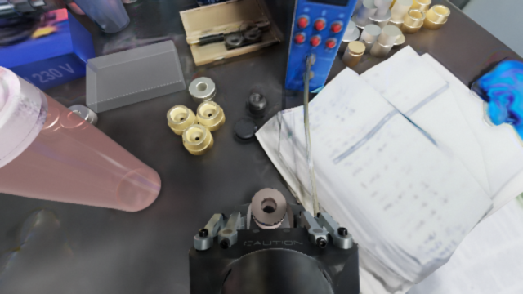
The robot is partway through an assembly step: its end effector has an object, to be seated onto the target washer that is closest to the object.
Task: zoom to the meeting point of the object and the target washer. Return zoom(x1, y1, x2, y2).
zoom(220, 160, 320, 260)
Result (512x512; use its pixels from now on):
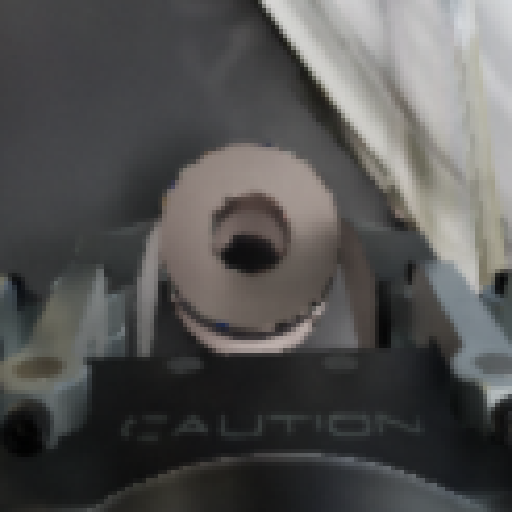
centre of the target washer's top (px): [248, 271]
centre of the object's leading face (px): [249, 246]
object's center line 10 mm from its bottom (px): [249, 236]
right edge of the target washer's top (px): [331, 271]
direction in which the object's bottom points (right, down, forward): [0.02, 0.49, 0.87]
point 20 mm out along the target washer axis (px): [250, 261]
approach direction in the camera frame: [0.00, 0.40, 0.91]
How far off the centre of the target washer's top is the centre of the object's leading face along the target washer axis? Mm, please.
Unclear when looking along the axis: about 8 to 35 mm. A look from the side would help.
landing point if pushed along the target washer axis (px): [246, 257]
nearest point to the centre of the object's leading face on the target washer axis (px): [250, 261]
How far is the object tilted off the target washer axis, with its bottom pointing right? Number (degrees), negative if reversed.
+1
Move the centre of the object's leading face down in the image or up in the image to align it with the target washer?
down
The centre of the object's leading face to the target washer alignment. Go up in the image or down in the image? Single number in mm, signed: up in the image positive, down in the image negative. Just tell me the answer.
-3.1
